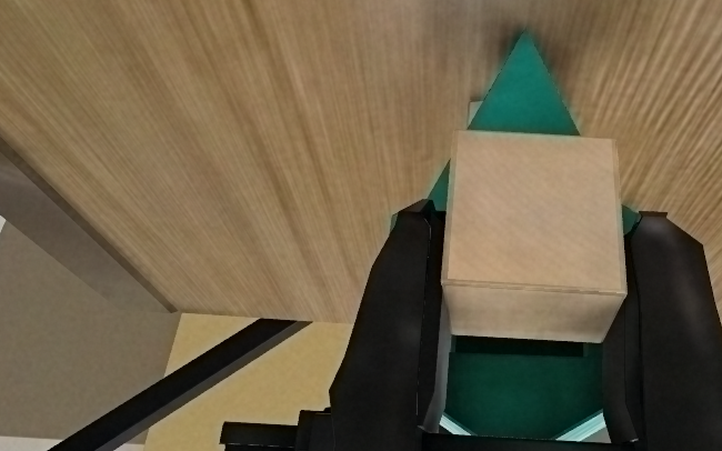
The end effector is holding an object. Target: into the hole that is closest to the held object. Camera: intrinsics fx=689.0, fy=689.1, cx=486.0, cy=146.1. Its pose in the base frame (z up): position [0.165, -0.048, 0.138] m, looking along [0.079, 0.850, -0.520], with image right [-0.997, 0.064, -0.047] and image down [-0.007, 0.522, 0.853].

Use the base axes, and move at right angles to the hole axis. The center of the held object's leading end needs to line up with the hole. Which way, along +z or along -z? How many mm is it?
-z, 3 mm

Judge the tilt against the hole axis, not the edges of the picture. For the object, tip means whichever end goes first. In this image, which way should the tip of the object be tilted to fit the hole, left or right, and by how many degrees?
Right, 4 degrees

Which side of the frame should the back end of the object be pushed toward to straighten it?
Left

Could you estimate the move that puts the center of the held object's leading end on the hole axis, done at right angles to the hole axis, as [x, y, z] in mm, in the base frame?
[2.5, 0.0, -2.5]

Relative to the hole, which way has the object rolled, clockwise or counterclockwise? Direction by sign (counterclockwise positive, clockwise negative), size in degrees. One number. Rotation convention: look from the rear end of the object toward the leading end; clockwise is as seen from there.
0

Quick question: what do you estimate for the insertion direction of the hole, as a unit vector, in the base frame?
[0.00, 1.00, 0.00]

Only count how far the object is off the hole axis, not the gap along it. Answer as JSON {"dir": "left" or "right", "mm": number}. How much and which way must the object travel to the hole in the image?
{"dir": "left", "mm": 2}

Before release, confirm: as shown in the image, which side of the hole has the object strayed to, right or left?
Right

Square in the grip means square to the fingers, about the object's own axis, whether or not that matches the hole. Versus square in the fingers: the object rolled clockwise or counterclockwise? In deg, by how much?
0°

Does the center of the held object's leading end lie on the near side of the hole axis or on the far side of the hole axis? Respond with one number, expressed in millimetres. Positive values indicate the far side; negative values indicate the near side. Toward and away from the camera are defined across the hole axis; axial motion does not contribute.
-3

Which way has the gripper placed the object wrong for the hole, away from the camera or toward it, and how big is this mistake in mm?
Toward the camera, 3 mm.
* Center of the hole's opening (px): x=517, y=288
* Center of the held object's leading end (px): x=527, y=269
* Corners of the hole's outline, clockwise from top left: x=455, y=228, x=585, y=230, x=588, y=357, x=444, y=352
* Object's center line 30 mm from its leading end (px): x=538, y=204
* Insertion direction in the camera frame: [0.06, 0.52, 0.85]
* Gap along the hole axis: 19 mm
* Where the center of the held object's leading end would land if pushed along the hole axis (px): x=528, y=299
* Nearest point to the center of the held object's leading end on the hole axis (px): x=515, y=257
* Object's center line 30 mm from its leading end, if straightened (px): x=525, y=205
